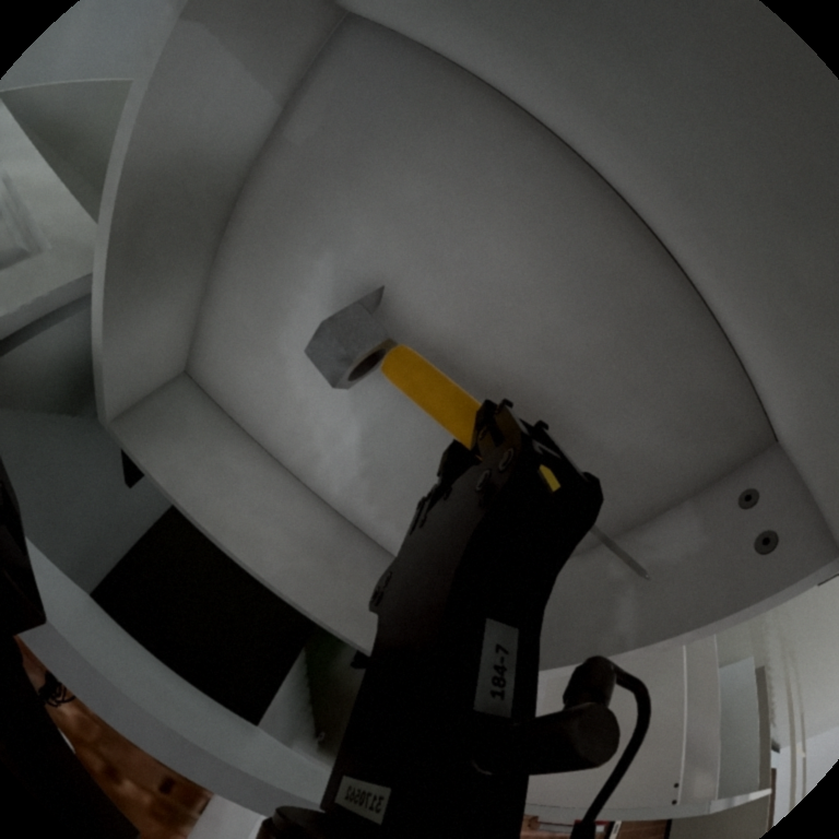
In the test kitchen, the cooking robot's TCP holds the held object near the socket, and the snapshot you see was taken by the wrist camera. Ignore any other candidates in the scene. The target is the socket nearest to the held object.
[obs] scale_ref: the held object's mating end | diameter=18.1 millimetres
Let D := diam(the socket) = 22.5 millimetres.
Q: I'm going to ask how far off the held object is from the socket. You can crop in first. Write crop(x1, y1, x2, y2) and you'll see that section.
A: crop(310, 300, 530, 520)
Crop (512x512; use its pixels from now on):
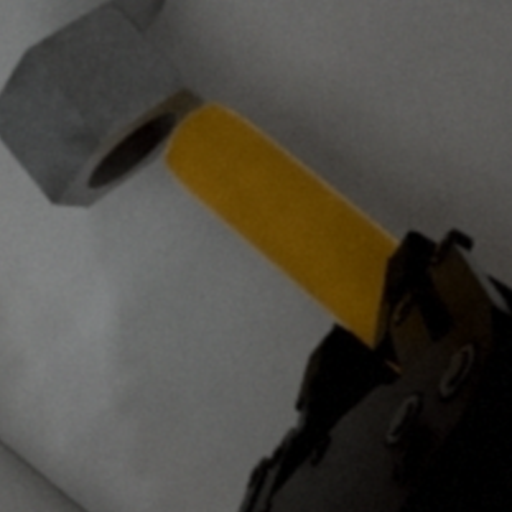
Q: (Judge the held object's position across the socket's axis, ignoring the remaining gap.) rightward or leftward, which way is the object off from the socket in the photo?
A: rightward
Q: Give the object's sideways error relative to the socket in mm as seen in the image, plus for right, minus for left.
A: +11 mm
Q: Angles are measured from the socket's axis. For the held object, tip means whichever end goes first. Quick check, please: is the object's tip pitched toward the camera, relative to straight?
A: No
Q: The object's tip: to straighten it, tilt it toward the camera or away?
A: Toward, by 3°.
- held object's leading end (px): (184, 128)
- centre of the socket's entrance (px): (132, 150)
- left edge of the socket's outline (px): (89, 188)
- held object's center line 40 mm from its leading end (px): (341, 259)
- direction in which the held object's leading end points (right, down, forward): [-0.76, -0.64, 0.11]
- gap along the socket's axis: 3 mm
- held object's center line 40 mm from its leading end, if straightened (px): (317, 284)
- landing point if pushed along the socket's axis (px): (173, 116)
